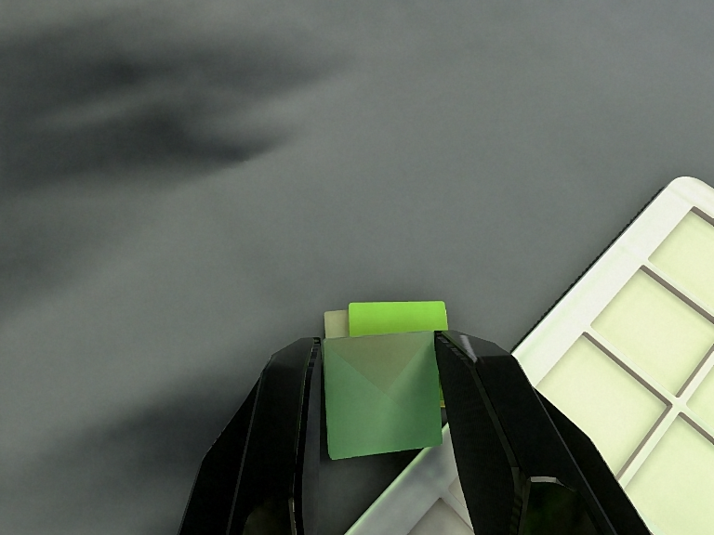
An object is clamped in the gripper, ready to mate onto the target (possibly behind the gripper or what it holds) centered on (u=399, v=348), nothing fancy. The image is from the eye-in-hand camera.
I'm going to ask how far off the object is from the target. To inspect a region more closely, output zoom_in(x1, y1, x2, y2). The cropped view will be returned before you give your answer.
zoom_in(250, 205, 580, 535)
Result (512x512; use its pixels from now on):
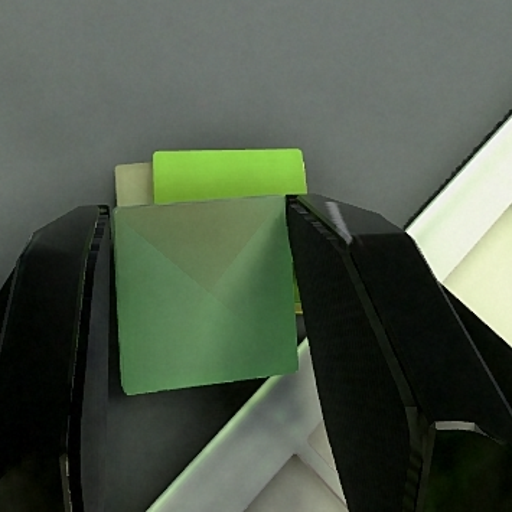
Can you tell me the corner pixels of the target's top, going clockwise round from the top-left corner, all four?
[152, 149], [302, 147], [319, 302], [154, 305]
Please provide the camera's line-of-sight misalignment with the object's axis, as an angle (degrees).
18
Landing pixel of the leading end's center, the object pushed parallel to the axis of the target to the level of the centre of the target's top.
[200, 297]
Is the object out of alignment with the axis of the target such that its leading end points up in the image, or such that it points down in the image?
up
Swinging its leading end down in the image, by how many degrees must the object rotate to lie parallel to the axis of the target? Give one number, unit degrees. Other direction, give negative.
21
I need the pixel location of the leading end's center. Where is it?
[203, 288]
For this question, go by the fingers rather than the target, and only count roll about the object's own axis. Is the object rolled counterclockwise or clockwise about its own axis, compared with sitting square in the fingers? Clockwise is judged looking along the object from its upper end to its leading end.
counterclockwise
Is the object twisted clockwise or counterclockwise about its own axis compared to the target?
counterclockwise
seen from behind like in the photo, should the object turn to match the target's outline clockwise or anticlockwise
clockwise
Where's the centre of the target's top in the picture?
[231, 222]
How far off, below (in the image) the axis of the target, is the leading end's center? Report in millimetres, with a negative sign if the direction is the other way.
12.5
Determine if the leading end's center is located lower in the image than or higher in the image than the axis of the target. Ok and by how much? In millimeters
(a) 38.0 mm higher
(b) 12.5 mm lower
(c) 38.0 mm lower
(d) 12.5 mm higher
b
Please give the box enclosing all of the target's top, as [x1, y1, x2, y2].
[152, 147, 319, 305]
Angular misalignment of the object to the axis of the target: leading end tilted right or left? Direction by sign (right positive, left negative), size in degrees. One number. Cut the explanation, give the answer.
-11
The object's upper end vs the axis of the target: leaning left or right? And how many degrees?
11° right
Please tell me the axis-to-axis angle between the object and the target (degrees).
24
